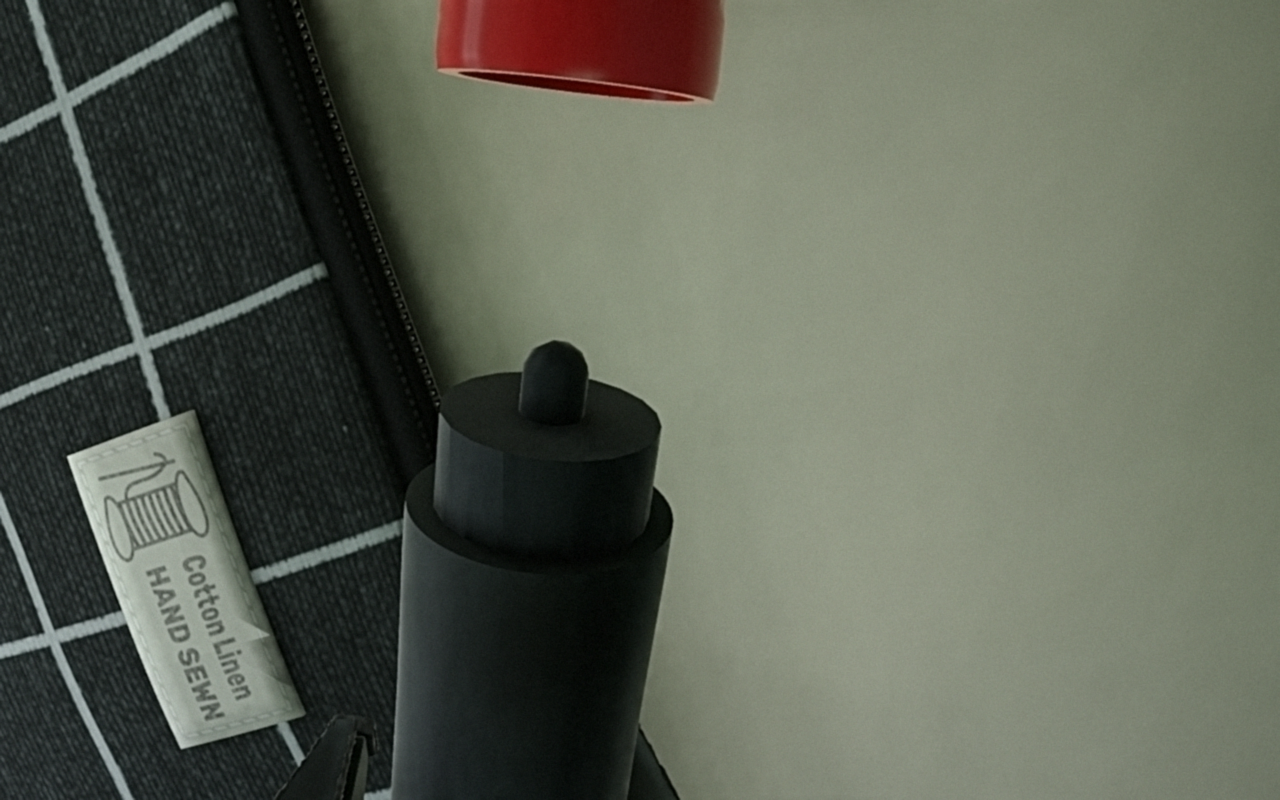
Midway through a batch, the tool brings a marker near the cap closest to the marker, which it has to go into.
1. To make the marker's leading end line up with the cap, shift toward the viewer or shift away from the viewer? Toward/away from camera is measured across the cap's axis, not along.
away

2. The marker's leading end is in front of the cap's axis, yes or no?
yes

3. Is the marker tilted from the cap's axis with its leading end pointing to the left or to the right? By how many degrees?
right, 1°

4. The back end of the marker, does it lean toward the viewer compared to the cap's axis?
no

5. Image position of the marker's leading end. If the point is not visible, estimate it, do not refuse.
(559, 342)

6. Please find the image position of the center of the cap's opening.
(577, 86)

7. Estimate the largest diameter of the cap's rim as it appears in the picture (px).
239 px

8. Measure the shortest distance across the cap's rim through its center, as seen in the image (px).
12 px

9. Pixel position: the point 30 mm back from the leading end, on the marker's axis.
(519, 707)

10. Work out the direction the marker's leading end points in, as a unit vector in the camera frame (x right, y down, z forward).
[0.13, -0.92, -0.38]

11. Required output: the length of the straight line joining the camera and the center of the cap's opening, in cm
8.2 cm

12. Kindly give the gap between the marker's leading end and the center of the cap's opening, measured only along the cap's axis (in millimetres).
16.9 mm

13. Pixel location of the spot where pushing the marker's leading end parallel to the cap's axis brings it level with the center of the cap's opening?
(584, 81)

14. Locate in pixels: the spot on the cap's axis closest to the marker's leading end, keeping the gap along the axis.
(554, 325)
